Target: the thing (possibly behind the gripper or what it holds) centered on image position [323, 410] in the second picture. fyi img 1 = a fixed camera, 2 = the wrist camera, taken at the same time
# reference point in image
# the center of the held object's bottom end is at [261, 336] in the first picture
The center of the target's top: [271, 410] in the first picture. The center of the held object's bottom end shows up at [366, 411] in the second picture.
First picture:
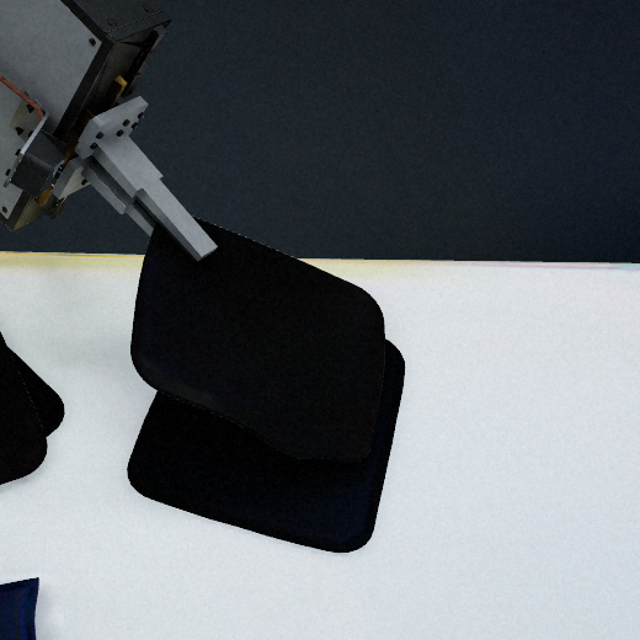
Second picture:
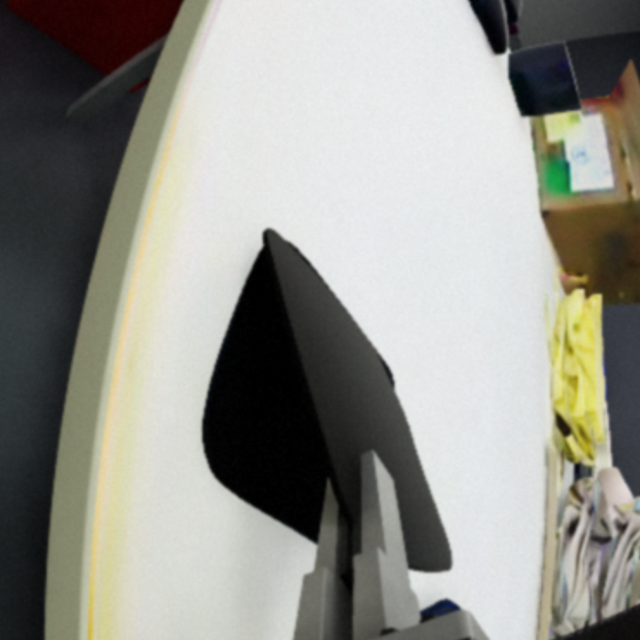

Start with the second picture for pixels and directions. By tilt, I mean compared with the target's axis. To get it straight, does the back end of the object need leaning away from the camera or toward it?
Toward the camera
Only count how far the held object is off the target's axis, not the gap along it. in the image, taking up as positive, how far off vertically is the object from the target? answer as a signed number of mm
-1.6 mm
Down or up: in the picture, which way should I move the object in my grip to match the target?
up
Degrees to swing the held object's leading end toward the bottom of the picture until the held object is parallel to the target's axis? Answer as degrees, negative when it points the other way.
-22
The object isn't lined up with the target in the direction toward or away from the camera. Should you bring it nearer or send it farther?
Farther
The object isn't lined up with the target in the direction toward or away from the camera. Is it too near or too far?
Too near
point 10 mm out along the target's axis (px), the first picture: [273, 397]
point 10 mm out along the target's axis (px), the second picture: [342, 409]
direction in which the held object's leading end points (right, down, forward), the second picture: [-0.86, 0.42, 0.29]
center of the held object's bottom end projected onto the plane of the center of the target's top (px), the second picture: [298, 415]
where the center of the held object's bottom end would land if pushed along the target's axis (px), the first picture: [256, 380]
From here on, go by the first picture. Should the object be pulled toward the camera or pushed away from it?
pulled
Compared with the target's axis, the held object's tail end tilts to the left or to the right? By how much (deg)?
right, 26°
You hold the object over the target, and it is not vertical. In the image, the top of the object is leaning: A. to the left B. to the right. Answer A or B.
B
